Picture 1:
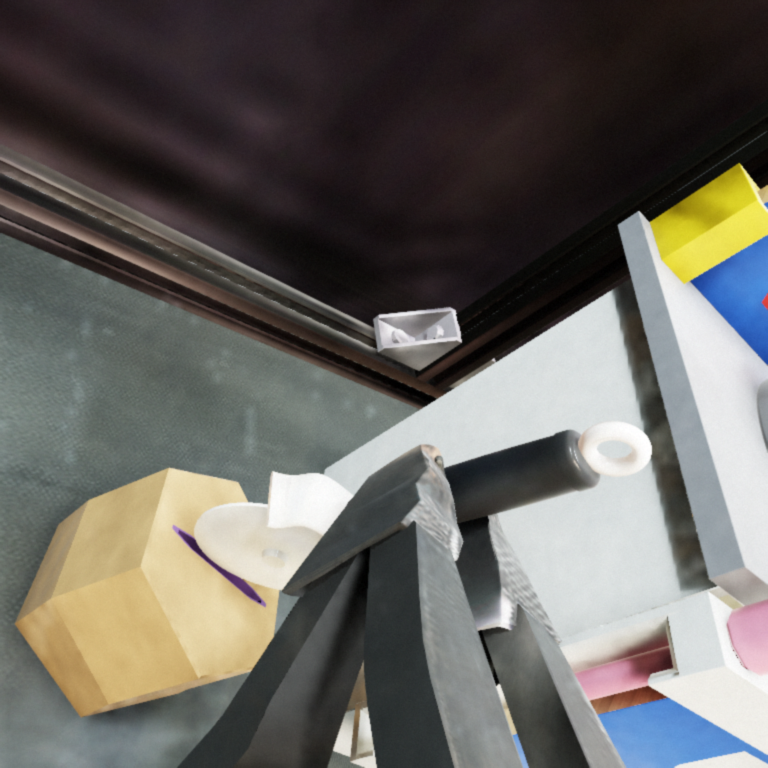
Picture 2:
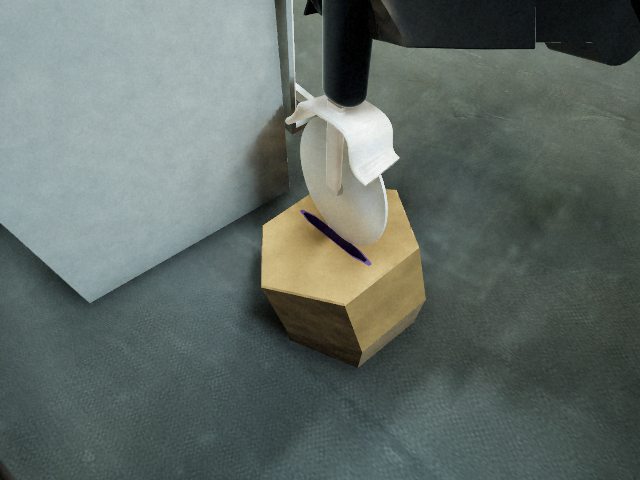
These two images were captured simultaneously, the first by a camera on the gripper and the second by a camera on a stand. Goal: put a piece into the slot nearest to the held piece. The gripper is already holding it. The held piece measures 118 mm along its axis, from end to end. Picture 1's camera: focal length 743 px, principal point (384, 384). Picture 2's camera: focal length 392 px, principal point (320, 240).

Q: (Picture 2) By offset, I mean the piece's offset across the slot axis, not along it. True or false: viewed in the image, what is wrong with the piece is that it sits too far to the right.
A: True

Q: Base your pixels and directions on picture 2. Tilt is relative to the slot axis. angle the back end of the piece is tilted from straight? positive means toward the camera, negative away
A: +4°

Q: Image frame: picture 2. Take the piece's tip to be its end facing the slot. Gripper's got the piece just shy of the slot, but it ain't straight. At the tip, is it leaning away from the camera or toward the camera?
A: Away

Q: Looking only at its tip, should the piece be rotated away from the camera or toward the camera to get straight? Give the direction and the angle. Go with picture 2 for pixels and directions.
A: Toward the camera, 4°

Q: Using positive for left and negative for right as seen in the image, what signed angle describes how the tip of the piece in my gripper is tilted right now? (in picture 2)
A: 15°

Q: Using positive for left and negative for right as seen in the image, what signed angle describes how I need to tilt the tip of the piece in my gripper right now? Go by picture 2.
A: -15°

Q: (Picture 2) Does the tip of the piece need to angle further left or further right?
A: Further right

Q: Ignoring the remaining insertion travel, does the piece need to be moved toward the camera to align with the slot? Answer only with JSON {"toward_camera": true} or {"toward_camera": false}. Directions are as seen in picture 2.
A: {"toward_camera": false}
